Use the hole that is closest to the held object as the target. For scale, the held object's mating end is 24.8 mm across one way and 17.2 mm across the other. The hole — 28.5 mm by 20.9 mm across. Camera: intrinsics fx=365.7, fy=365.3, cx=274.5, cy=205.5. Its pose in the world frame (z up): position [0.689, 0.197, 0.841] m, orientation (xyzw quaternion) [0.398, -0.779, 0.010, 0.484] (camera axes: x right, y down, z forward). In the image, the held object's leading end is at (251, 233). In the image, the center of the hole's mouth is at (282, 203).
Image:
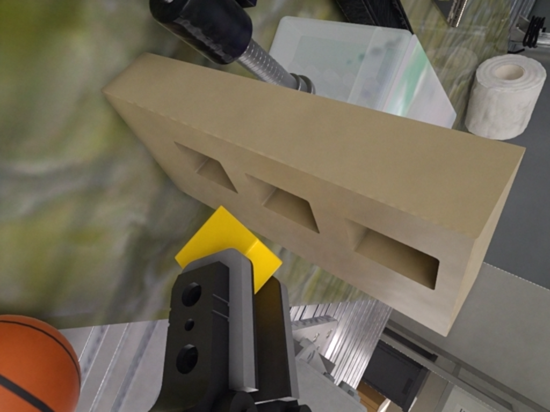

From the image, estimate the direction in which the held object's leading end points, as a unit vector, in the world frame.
[0.24, -0.95, 0.19]

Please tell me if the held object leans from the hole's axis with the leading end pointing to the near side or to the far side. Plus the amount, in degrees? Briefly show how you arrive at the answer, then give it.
If it were straight, the held object would be seen about 76° from end-on
It's seen about 90° from end-on
Its tail end leans 90 - 76 = 14° to the far side, so its leading end points to the near side
Answer: near side, 14°

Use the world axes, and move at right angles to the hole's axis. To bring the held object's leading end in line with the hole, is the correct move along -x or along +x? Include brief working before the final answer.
Move right ≈ 2.0 mm, along [-0.56, -0.05, 0.83]
Move to the far side ≈ 0.7 mm, along [-0.82, -0.08, -0.56]
x: 2.0 × -0.56 + 0.7 × -0.82 = -1.7 mm
Answer: -x

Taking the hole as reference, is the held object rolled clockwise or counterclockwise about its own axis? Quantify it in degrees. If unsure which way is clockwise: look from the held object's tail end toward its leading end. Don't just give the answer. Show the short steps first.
Across its leading end, its midline runs from (233, 216) to (272, 252)
Matched to the hole, that would run from (230, 214) to (274, 254)
So it's rolled about 9° counterclockwise
Answer: counterclockwise, 9°

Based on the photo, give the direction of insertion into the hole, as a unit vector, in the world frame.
[0.09, -1.00, 0.00]

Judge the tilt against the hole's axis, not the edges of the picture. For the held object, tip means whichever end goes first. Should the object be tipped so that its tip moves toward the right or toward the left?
Its tip should move toward the left.

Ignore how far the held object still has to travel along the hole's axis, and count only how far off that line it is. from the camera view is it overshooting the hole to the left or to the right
to the left

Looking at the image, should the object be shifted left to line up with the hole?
No

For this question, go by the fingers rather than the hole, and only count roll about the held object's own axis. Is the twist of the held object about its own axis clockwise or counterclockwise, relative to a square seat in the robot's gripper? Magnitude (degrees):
counterclockwise, 1°
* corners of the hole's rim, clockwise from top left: (243, 172), (308, 201), (320, 234), (261, 205)
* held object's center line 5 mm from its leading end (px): (241, 244)
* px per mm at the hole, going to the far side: 1.0
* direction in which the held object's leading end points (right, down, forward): [0.68, -0.73, 0.10]
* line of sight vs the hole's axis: 70°
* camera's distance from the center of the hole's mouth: 13.1 cm
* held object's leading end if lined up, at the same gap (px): (255, 237)
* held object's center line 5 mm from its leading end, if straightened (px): (242, 244)
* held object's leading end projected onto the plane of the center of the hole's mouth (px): (278, 199)
